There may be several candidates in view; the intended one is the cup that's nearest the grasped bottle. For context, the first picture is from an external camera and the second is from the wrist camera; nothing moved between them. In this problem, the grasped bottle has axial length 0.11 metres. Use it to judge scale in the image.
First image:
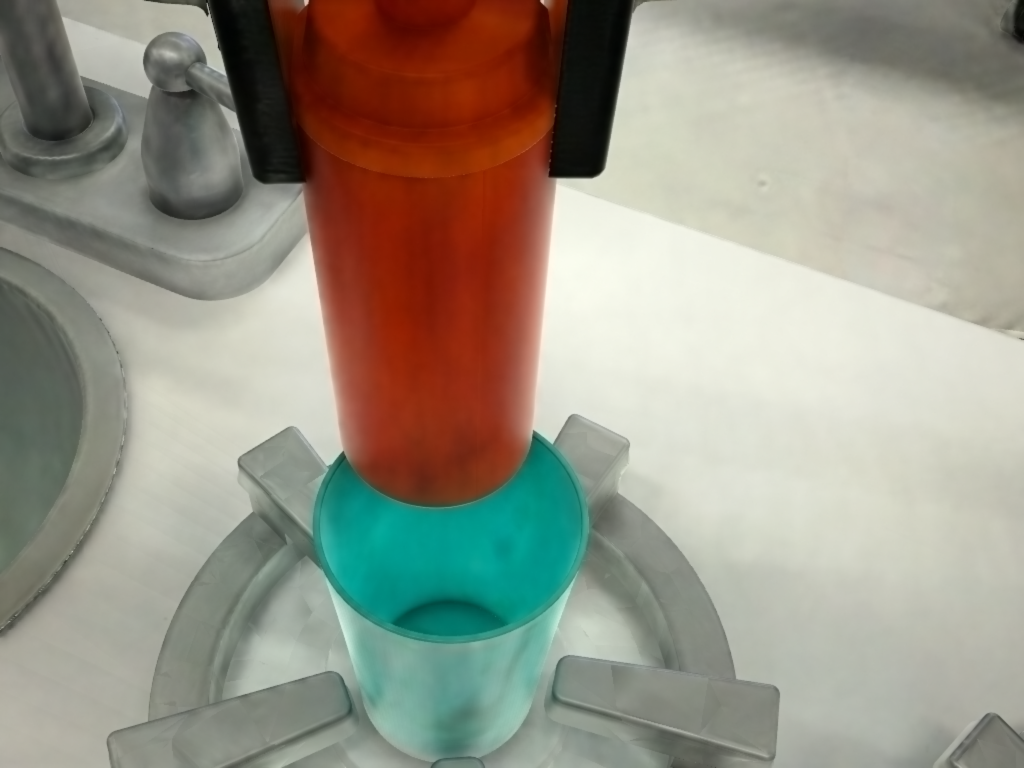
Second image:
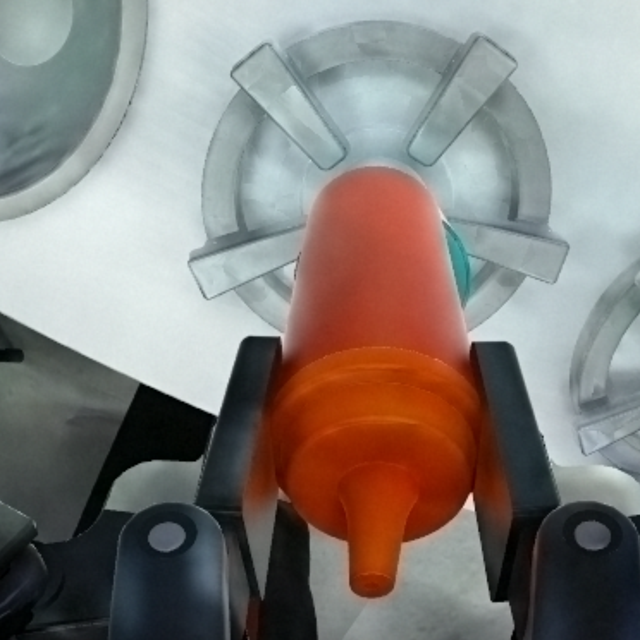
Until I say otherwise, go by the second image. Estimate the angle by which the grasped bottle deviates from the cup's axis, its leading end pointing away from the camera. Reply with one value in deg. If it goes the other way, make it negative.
-1
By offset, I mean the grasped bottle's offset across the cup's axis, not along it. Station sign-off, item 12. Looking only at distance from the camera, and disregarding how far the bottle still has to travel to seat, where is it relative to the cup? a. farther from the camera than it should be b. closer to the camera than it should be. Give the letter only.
b
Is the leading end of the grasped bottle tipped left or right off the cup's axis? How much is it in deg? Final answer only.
Left, 1°
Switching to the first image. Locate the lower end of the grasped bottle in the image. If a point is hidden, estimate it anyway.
(436, 430)
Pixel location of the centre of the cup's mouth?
(451, 514)
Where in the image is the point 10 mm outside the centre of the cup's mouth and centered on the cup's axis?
(452, 483)
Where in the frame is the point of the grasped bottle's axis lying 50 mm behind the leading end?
(440, 232)
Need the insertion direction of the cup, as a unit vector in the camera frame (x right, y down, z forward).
[-0.05, 0.63, 0.78]
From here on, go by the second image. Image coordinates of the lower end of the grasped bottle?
(374, 229)
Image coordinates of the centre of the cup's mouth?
(382, 284)
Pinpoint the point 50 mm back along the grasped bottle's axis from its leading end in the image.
(382, 319)
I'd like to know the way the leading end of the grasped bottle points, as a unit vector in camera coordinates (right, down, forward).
[-0.10, -0.35, 0.93]
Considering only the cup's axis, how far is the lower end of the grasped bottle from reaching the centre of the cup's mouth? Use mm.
2.2 mm
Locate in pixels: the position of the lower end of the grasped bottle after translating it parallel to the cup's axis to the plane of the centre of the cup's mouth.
(374, 226)
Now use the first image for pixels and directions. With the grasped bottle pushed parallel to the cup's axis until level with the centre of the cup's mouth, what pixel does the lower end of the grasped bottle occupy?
(436, 437)
